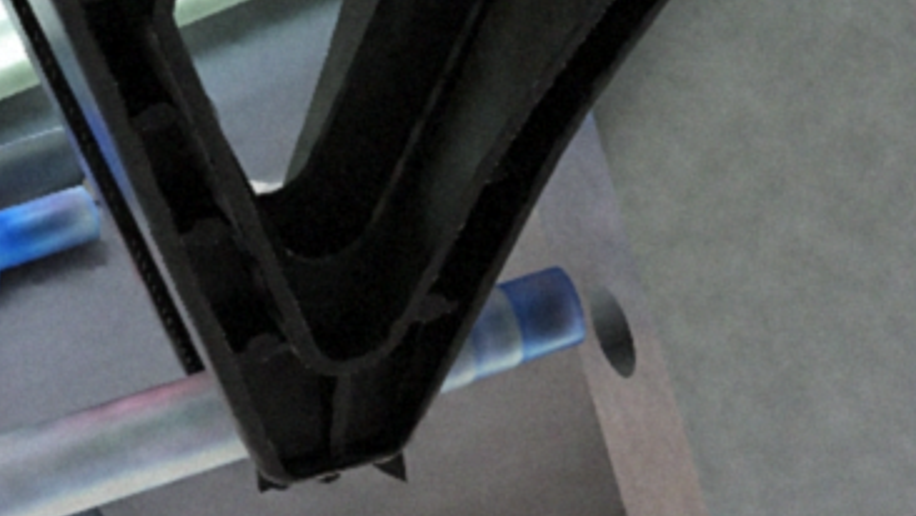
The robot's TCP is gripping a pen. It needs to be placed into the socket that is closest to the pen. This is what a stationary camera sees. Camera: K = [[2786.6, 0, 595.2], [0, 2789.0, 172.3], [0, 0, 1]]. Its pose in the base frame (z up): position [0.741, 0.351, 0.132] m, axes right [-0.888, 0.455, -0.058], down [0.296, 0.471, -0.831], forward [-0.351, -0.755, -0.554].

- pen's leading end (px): (571, 303)
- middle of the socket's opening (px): (612, 330)
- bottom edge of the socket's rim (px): (628, 378)
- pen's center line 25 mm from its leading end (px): (320, 383)
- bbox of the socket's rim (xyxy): [589, 282, 635, 378]
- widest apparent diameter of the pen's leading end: 81 px
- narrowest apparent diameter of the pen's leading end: 29 px
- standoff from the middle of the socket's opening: 3.1 mm
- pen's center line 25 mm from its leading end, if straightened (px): (321, 391)
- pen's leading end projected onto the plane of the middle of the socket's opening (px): (600, 293)
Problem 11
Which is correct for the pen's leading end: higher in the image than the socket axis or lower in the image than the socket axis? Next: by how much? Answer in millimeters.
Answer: 3.6 mm higher
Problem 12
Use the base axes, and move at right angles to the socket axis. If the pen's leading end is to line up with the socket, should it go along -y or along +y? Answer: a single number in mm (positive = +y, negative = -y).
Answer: 1.9
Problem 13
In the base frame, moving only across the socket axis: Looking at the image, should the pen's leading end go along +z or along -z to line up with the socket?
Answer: -z
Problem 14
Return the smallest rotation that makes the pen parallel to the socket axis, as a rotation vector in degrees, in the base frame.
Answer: [0, 2, 0]
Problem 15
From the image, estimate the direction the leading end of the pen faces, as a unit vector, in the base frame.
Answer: [-1.00, 0.00, -0.03]
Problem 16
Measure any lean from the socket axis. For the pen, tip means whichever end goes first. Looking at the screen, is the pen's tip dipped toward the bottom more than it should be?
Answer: Yes
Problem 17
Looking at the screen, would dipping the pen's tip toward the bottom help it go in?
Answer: No
